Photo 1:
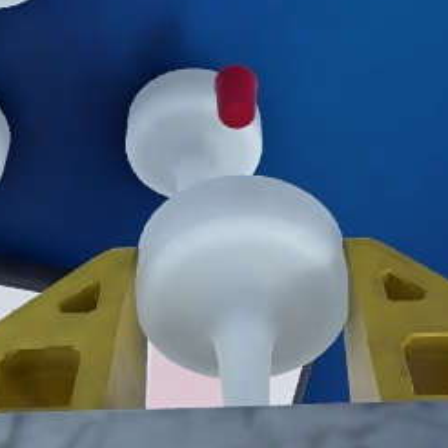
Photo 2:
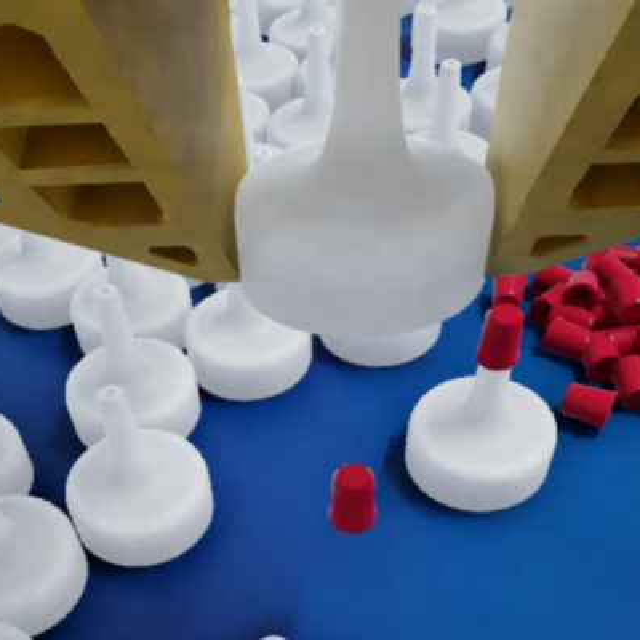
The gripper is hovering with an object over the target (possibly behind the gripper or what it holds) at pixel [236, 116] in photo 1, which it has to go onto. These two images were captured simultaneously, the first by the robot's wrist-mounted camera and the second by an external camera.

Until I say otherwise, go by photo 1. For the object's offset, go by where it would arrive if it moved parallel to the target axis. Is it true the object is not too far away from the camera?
Yes
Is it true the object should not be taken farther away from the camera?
No
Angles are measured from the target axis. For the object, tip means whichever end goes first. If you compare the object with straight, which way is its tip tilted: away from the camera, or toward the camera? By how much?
Away from the camera, 7.7 degrees
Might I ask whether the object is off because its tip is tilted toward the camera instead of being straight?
No
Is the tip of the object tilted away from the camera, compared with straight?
Yes
